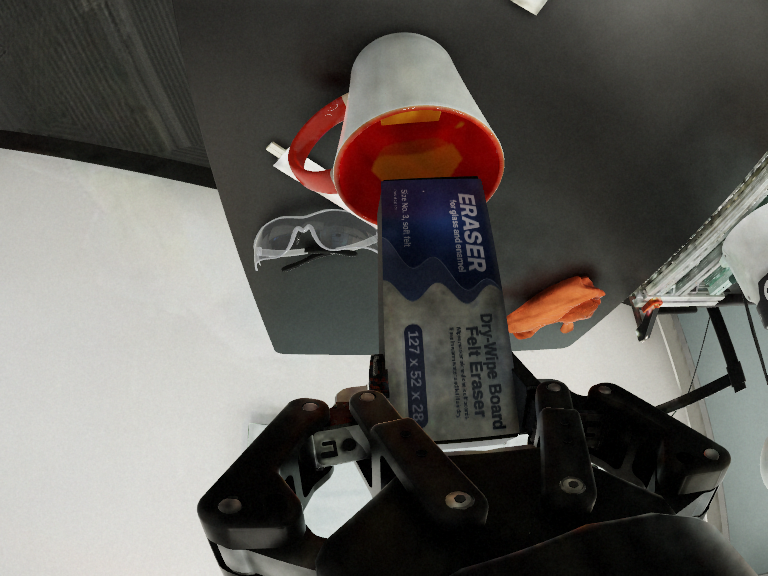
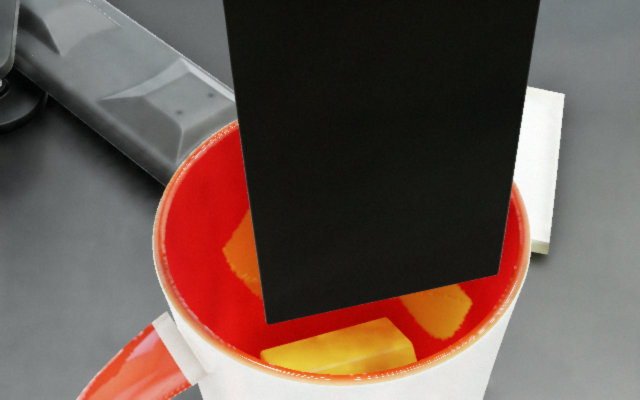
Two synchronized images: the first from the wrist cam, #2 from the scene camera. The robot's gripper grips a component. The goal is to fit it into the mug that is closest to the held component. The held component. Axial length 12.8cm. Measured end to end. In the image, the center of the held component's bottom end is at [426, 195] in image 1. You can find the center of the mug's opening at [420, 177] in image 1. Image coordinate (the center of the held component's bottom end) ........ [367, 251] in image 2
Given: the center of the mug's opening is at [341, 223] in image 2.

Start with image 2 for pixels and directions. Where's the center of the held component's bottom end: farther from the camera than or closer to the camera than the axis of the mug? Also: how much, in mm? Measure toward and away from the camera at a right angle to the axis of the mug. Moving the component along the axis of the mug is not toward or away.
Closer, 10.1 mm
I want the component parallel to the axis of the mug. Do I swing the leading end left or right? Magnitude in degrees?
Right, 0.7°
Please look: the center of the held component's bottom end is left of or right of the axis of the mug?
Right
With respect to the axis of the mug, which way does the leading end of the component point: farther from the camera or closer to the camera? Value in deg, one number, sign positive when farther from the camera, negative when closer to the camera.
+1.8
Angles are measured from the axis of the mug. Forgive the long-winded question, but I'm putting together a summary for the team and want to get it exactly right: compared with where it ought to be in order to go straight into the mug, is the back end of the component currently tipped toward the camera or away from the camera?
Toward
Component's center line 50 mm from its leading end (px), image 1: [438, 275]
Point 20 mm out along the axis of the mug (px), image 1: [424, 206]
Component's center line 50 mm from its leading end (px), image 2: [373, 100]
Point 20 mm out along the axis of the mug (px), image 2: [340, 165]
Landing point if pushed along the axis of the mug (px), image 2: [367, 256]
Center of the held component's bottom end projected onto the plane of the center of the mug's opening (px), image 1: [425, 192]
